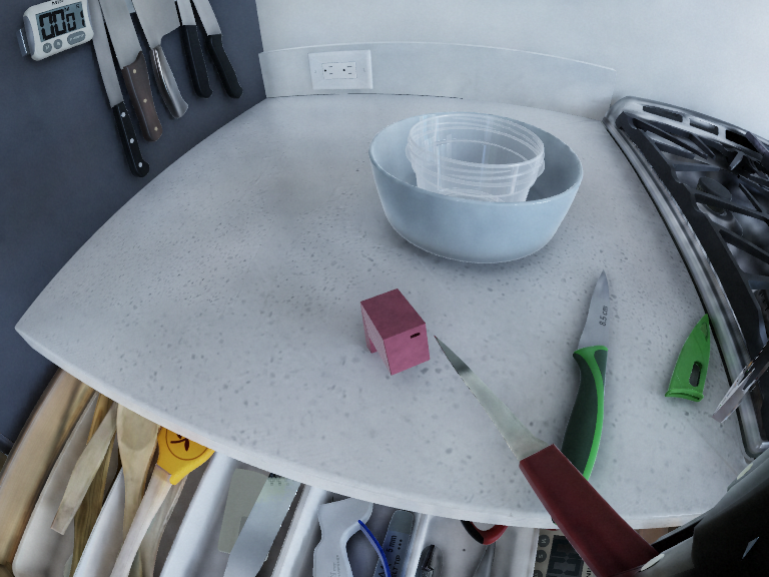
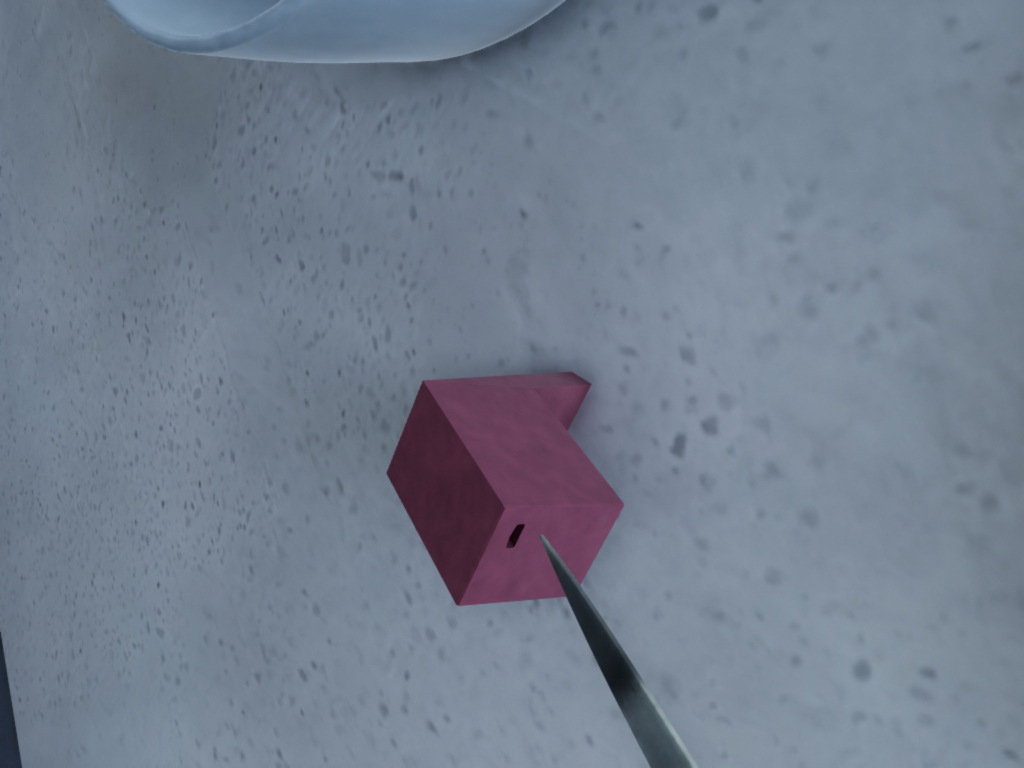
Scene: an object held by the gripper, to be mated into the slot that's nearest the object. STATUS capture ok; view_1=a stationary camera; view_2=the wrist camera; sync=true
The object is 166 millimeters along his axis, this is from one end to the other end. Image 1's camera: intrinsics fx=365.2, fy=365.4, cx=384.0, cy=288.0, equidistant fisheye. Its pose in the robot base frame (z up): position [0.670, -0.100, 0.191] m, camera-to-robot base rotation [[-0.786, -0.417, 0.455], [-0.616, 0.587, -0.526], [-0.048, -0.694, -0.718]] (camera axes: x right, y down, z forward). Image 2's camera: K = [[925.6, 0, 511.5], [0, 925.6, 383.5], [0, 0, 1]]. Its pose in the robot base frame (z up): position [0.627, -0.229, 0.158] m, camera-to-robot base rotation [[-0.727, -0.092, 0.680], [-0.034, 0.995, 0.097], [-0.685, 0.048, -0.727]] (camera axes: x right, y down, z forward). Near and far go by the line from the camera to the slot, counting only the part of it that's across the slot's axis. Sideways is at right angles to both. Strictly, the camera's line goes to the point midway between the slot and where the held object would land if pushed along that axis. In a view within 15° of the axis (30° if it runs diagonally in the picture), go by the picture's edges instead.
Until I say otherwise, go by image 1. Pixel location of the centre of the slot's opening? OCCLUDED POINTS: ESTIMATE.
[415, 335]
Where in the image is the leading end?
[434, 335]
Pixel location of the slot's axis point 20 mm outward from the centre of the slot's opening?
[433, 360]
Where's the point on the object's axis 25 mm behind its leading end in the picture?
[459, 365]
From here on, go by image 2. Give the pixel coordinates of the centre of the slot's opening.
[514, 536]
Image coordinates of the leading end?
[541, 534]
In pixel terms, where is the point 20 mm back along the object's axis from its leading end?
[595, 633]
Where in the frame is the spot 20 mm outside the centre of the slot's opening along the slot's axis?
[572, 627]
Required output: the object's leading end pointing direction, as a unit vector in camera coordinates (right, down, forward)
[-0.36, -0.58, 0.73]
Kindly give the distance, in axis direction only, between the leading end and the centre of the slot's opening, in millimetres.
7.1
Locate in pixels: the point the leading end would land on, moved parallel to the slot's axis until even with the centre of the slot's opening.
[521, 504]
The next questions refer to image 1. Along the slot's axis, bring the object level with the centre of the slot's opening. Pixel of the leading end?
[427, 327]
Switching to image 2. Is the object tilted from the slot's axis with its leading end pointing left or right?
Right
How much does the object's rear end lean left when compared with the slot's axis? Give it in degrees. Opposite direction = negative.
3.8
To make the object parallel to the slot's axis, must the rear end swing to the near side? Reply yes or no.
No
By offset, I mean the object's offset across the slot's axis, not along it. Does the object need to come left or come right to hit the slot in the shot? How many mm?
Left, 3.7 mm
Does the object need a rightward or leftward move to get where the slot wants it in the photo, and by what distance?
Leftward, 3.7 mm
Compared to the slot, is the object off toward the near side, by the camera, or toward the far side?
Toward the near side, 6.2 mm.
